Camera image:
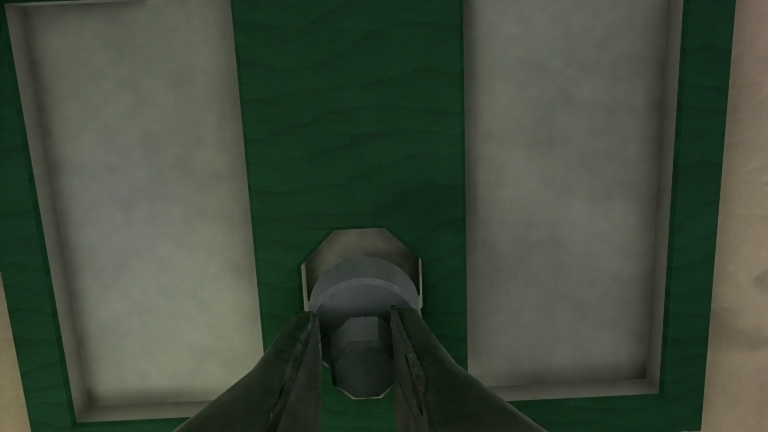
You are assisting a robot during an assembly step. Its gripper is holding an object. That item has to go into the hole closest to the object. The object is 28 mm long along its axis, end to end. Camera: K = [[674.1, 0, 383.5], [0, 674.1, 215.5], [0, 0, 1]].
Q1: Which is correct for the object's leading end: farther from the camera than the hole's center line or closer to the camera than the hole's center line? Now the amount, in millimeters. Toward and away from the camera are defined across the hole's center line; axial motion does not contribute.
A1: Farther, 3.1 mm
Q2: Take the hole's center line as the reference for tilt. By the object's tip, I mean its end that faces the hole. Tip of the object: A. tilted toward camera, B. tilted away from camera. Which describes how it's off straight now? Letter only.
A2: A
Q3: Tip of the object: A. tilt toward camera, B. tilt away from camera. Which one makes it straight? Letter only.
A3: B
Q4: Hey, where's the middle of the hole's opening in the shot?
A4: (362, 287)
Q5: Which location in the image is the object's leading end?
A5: (364, 304)
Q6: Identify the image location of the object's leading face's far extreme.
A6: (363, 350)
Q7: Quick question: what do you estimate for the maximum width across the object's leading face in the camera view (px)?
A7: 109 px
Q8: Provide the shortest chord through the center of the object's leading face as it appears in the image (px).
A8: 95 px
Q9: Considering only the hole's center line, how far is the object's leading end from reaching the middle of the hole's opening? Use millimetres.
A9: 2.9 mm
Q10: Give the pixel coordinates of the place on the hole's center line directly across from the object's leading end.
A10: (362, 291)
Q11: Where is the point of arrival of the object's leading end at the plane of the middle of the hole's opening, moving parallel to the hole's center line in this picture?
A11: (364, 299)
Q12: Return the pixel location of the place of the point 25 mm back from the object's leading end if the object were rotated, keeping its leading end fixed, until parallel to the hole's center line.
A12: (363, 349)
